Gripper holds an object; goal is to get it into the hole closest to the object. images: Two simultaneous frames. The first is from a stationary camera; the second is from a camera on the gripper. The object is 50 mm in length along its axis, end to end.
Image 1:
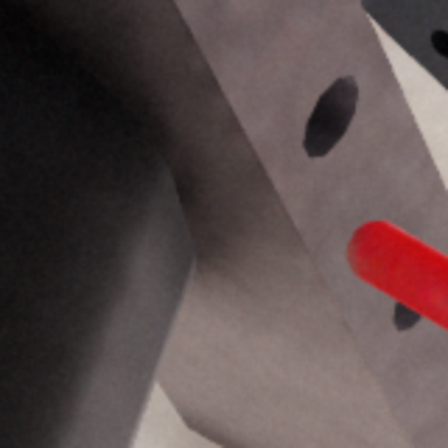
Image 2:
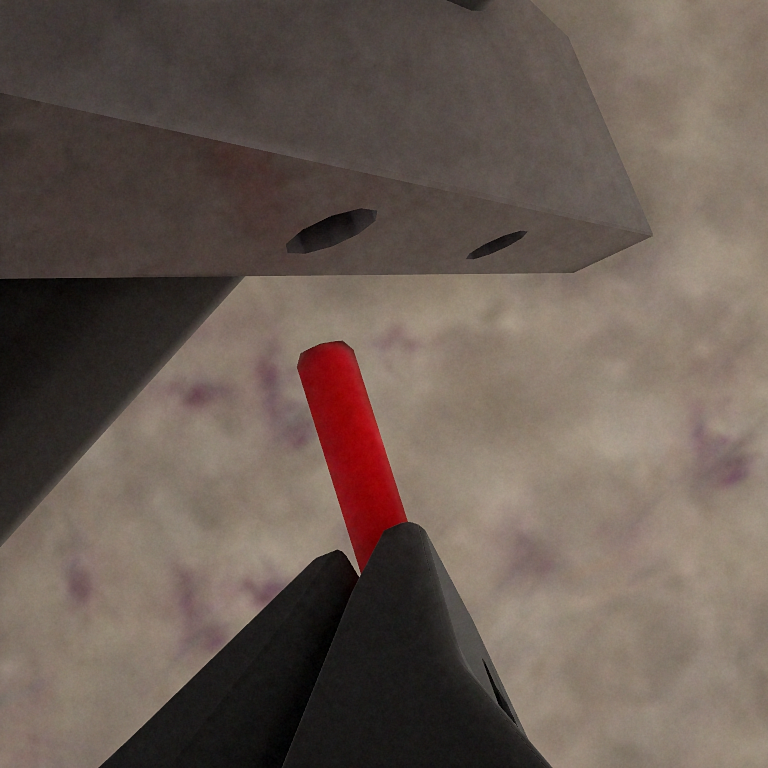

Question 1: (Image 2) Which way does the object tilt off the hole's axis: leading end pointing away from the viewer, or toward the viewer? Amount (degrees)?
0°
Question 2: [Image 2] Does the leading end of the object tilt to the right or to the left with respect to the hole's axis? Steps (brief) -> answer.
Leading end at [320, 343]
10 mm back along its center line: [349, 436]
If it were straight, that would be at [355, 434]
The difference has a component of 6.8 px to the left
At about 9.85 px/mm, that's 6.8 / 9.85 = 0.7 mm
Its rear end leans asin(0.7 / 10) = 4° that way, so its leading end points to the right
=> Right
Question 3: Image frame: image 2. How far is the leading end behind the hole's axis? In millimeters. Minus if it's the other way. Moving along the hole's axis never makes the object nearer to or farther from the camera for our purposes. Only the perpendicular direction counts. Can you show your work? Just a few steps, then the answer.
Image 2: leading end at [320, 343], hole at [331, 232]
Image 1: leading end at [357, 239], hole at [331, 117]
Let g be the gap along the axis, d the offset away from image 2's camera, and s the offset to the right in image 2
s ≈ -5.0 mm
In image 2 it looks 9.9 mm out along the axis: 0.96 g + 0.28 d + 0.01 s = 9.9
In image 1 it looks 9.7 mm across the axis (down is positive): 0.77 d - 0.64 s = 9.7
Solving: g = 7.9 mm, d = 8.4 mm
=> 8.4
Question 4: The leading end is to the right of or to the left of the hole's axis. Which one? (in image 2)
Left
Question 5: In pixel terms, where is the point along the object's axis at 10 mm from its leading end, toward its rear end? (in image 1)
[435, 285]
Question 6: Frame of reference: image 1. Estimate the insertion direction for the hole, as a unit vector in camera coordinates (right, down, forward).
[-0.85, -0.43, 0.30]
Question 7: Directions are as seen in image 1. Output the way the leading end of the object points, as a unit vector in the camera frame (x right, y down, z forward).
[-0.82, -0.46, 0.35]
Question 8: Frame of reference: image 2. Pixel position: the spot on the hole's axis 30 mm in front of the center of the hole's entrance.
[453, 539]
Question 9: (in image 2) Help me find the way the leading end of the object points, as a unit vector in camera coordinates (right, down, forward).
[-0.30, -0.95, 0.07]
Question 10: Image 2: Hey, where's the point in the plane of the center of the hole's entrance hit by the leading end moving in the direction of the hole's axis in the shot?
[292, 272]
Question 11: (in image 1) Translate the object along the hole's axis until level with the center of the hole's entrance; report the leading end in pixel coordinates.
[292, 206]
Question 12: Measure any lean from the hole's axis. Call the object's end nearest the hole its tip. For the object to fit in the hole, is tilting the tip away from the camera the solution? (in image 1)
No
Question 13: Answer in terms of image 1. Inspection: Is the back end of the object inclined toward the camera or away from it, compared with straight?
The back end is inclined 3° toward the camera.
